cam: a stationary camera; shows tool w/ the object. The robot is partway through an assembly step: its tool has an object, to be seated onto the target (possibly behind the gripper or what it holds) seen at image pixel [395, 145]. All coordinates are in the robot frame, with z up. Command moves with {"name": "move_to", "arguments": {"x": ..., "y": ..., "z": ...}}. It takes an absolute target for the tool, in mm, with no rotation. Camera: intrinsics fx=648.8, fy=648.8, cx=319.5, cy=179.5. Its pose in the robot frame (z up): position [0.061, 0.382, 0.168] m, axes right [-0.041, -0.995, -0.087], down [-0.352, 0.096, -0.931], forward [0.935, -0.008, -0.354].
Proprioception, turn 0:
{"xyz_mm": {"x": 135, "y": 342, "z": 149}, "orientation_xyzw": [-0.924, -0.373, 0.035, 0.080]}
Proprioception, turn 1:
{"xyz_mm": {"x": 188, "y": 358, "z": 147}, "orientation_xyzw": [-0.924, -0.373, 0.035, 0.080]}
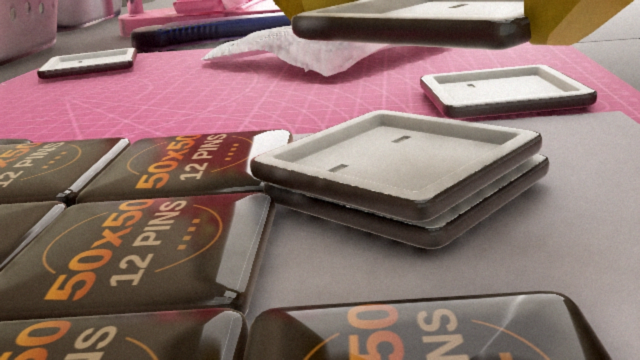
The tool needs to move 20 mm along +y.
{"name": "move_to", "arguments": {"x": 188, "y": 378, "z": 147}}
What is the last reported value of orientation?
[-0.924, -0.373, 0.035, 0.080]
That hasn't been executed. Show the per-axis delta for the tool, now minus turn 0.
{"x": 53, "y": 16, "z": -2}
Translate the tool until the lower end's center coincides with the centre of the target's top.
{"name": "move_to", "arguments": {"x": 196, "y": 371, "z": 121}}
